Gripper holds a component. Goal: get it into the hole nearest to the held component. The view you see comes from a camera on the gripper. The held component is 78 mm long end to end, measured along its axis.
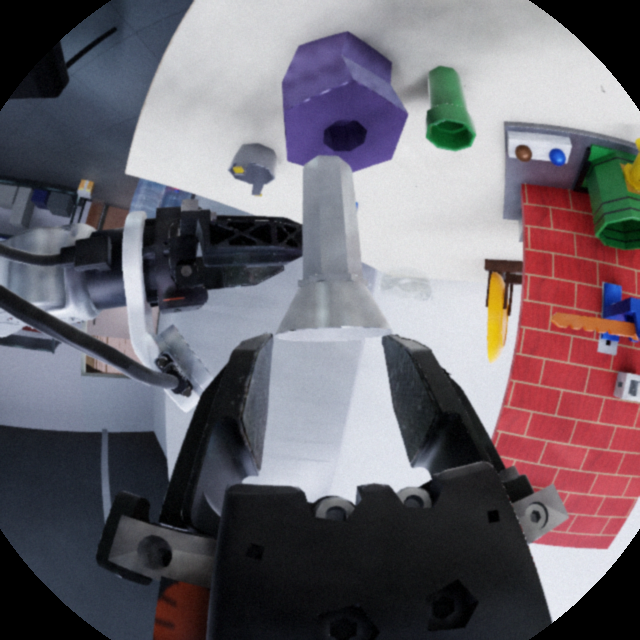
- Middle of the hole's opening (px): (345, 136)
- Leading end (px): (326, 169)
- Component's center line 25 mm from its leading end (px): (328, 211)
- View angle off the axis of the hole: 41°
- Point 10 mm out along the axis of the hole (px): (348, 147)
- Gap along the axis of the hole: 27.8 mm
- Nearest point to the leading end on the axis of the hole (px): (354, 170)
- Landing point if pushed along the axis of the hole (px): (319, 135)
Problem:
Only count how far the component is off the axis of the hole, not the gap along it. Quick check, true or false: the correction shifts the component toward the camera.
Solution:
False
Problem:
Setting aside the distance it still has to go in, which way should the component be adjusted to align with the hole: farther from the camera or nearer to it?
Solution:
Farther
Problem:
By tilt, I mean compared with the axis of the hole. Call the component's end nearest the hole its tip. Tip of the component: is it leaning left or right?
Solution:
Right.
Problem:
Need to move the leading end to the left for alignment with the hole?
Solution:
No
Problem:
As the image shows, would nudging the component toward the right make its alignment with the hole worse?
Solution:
No
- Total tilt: 5°
